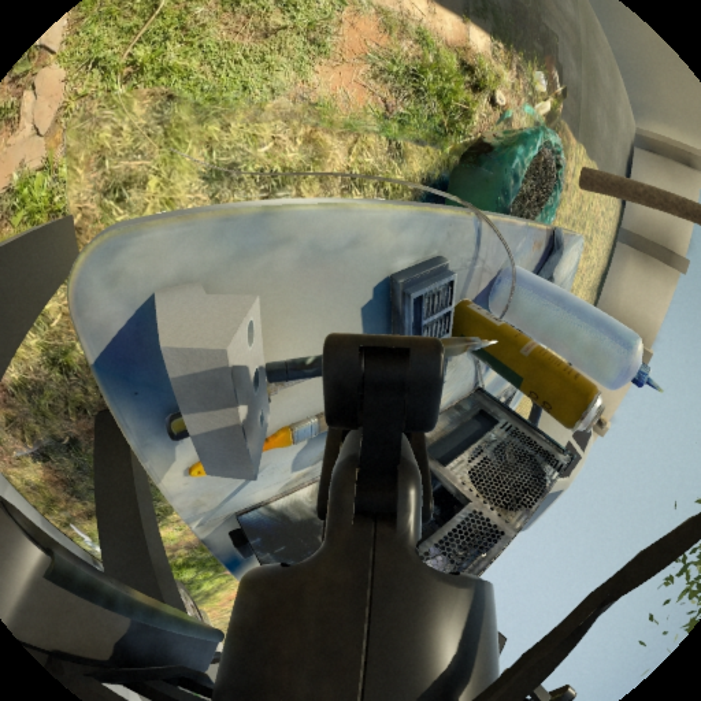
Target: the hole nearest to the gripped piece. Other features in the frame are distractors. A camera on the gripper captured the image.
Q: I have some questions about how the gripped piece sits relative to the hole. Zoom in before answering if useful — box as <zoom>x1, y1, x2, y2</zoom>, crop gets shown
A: <zoom>200, 300, 340, 440</zoom>
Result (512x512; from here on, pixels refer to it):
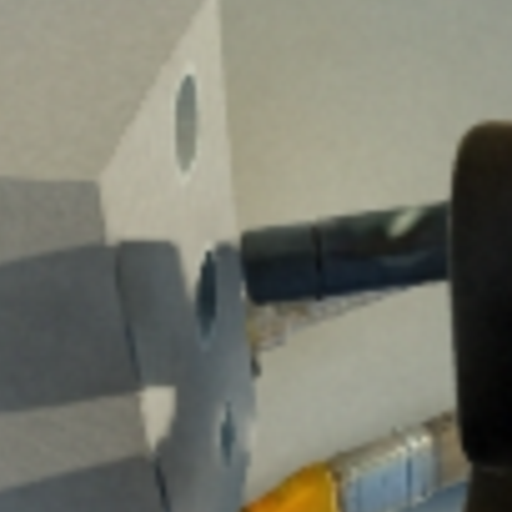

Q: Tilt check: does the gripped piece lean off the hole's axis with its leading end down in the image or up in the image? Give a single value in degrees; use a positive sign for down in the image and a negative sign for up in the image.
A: 10

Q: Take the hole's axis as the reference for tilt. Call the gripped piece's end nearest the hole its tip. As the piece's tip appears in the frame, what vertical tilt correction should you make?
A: Tip tilted up

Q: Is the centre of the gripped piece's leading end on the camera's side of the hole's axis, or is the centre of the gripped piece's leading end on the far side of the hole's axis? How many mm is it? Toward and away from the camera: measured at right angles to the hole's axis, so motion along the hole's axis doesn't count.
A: Hard to tell from this view: probably between 0 mm and 14 mm to the far side. I'd look again from closer, or from another side.

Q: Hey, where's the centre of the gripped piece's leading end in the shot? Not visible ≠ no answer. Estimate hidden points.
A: (243, 269)

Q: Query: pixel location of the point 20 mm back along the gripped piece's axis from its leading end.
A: (375, 251)

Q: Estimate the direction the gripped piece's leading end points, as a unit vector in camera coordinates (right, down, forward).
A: [-0.98, 0.13, -0.17]

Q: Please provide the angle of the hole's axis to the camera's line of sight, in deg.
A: 77

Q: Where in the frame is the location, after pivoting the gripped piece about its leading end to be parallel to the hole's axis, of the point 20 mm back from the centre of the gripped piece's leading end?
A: (376, 275)

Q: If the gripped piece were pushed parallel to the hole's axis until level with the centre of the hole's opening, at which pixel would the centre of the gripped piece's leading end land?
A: (211, 267)

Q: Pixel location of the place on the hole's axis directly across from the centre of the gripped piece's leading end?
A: (239, 297)
